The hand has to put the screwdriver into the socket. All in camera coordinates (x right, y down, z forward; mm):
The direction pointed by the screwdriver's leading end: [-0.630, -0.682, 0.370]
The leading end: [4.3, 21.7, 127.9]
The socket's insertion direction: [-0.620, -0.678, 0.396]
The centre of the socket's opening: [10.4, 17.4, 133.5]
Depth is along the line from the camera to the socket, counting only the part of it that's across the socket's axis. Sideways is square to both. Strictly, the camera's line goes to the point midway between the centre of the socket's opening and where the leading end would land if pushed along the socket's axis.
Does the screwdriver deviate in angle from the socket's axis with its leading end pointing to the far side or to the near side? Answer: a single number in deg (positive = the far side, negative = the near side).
-2
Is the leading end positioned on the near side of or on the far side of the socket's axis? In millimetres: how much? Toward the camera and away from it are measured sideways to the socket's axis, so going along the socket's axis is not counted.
5 mm to the near side
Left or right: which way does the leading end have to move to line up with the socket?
Right
